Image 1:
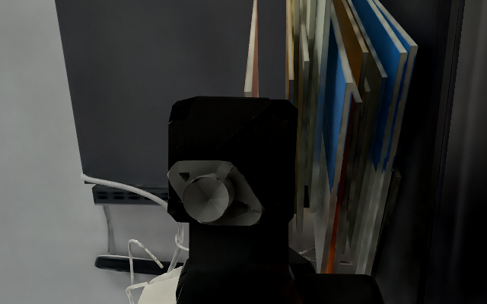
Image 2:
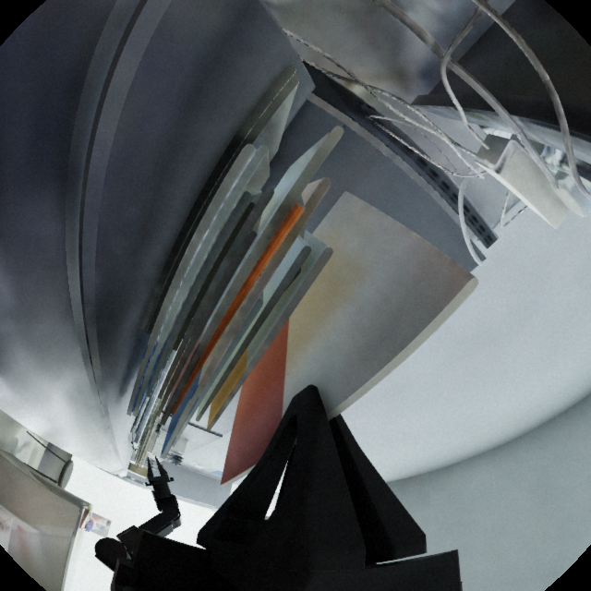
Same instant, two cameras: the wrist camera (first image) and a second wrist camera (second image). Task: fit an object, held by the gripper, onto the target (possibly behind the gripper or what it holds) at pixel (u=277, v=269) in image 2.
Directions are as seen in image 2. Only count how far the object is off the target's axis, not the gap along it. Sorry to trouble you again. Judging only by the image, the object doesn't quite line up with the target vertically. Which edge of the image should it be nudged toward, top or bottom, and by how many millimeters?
Top, 8.3 mm
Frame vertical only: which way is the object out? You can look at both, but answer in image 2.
Toward the bottom
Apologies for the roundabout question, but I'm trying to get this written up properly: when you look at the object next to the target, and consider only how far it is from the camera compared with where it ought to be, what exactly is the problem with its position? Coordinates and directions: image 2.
It's too close to the camera
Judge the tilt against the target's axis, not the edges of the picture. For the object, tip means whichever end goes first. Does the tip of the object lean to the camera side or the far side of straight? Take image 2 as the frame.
It leans to the far side, by 2°.
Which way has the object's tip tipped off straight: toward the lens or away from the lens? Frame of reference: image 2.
Away from the lens, by 2°.
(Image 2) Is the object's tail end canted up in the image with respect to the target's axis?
no
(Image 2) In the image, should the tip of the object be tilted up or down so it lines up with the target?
down
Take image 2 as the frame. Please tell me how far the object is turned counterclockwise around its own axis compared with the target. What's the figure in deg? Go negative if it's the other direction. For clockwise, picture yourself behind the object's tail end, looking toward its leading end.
+10
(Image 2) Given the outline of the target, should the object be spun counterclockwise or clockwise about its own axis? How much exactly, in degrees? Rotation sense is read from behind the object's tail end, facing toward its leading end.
clockwise, 10°
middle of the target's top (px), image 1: (285, 120)
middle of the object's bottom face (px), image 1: (257, 136)
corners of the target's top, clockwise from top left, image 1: (285, 28), (285, 163), (286, 244), (285, 98)
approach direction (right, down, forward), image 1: [0.99, 0.00, -0.11]
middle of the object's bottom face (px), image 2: (301, 295)
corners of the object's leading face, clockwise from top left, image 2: (345, 190), (474, 275), (220, 485), (263, 299)
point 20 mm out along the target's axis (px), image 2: (296, 280)
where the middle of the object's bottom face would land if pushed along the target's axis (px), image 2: (276, 280)
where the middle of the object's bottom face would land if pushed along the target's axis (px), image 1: (285, 135)
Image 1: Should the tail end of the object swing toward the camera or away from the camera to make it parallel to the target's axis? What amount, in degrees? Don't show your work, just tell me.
away, 4°
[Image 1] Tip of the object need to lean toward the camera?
Yes
